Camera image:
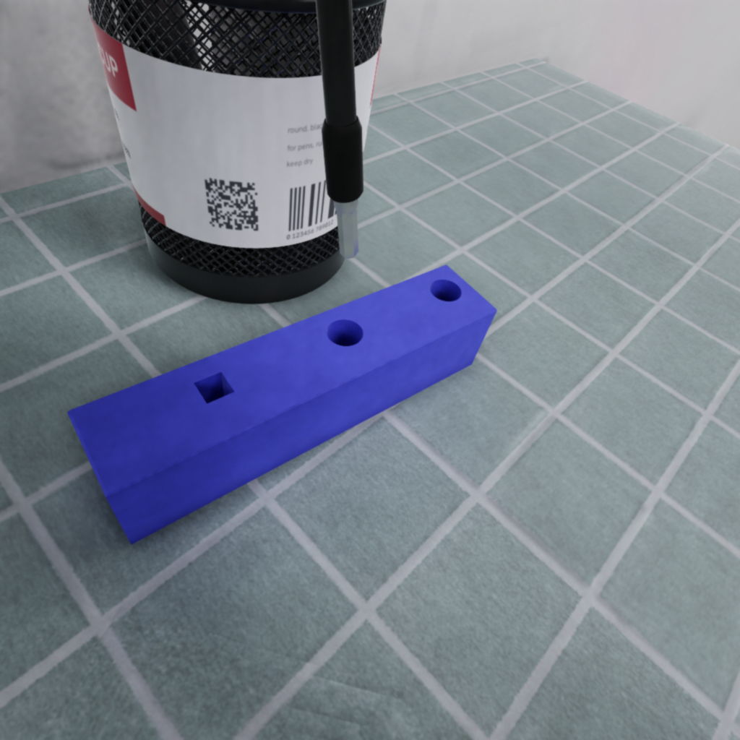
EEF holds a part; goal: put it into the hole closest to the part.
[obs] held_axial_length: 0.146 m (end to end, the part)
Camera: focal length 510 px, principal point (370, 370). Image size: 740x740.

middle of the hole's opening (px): (345, 332)
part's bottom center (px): (349, 254)
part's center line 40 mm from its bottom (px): (335, 71)
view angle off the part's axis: 53 degrees
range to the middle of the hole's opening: 14.8 cm
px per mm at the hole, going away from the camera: 2.5
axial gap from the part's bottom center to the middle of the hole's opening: 30.1 mm
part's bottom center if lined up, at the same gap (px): (359, 247)
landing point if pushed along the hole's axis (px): (336, 340)
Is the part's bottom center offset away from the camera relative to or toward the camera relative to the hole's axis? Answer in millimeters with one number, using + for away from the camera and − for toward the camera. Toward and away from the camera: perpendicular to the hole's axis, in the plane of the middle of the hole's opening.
-3.7
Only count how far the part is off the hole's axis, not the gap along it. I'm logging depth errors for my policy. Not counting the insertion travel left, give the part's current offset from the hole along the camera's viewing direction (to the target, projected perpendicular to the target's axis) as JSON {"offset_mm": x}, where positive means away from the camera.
{"offset_mm": -3.7}
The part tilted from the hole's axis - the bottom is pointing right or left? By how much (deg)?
right, 10 degrees
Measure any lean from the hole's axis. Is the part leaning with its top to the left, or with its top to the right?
Top to the left
